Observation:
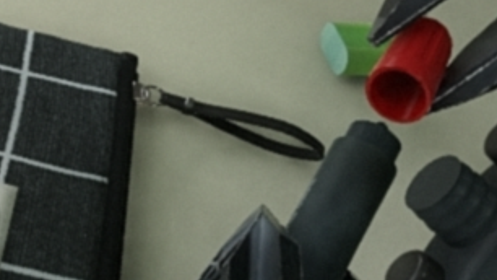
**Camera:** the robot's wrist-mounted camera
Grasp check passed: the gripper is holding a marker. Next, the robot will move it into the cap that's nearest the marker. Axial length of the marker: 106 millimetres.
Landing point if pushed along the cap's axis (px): [397, 97]
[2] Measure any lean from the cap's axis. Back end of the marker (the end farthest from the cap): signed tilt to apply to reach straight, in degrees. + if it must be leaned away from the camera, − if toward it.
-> -20°
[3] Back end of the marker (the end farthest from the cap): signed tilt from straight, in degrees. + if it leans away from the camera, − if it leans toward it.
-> 20°
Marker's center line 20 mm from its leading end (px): [351, 182]
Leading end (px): [383, 123]
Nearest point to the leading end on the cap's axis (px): [383, 121]
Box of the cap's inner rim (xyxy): [369, 70, 426, 119]
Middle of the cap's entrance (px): [397, 95]
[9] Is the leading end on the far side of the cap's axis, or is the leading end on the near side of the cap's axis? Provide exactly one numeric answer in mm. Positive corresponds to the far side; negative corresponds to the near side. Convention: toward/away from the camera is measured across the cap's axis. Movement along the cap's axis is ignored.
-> 1
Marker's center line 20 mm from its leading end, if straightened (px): [359, 168]
